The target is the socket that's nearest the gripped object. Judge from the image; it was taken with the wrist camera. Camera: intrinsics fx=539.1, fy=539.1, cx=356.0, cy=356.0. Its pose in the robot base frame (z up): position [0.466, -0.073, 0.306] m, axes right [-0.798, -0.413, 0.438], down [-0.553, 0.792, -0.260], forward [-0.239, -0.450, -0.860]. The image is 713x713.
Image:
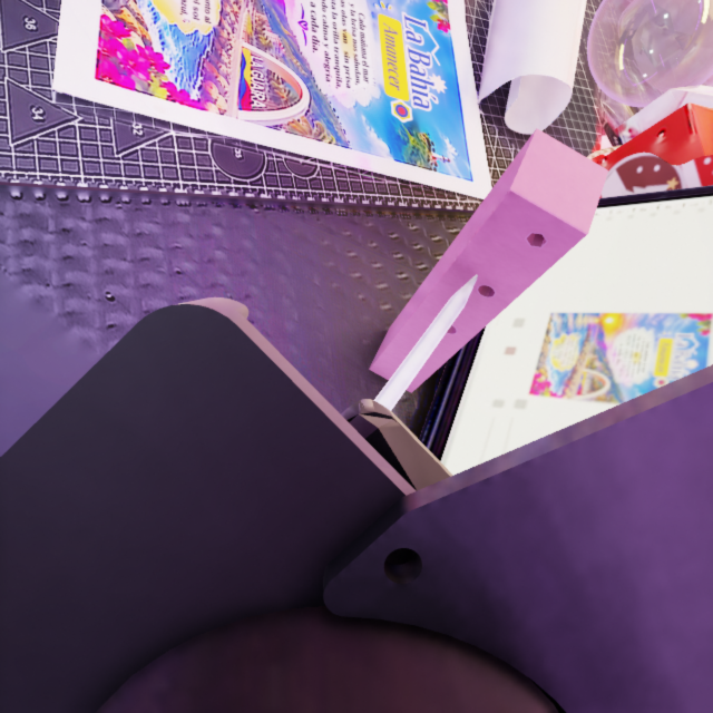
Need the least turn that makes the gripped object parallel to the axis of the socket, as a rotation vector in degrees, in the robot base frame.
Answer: [-7, 0, 12]
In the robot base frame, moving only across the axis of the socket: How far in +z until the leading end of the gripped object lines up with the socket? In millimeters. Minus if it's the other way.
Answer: -4.5
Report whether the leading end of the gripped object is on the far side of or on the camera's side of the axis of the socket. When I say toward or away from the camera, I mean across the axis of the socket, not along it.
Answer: Camera's side
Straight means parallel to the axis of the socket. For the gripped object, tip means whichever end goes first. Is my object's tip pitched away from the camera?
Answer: Yes.
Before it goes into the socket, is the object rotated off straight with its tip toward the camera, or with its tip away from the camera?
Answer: It's rotated with its tip away from the camera.
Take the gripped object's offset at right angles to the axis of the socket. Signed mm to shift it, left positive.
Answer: -6.0 mm
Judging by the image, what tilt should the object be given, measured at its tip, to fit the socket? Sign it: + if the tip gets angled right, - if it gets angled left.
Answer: -8.0°
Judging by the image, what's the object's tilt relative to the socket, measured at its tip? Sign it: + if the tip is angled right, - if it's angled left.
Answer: 8.0°
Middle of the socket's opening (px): [486, 291]
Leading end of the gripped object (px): [476, 275]
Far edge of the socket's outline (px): [484, 296]
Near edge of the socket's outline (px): [488, 286]
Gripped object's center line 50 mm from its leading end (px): [422, 351]
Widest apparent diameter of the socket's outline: 17 px
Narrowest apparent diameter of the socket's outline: 11 px
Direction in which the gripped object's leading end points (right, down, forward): [0.52, -0.62, 0.59]
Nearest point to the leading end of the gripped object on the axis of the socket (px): [485, 292]
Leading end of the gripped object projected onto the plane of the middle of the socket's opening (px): [477, 274]
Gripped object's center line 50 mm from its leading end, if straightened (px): [434, 374]
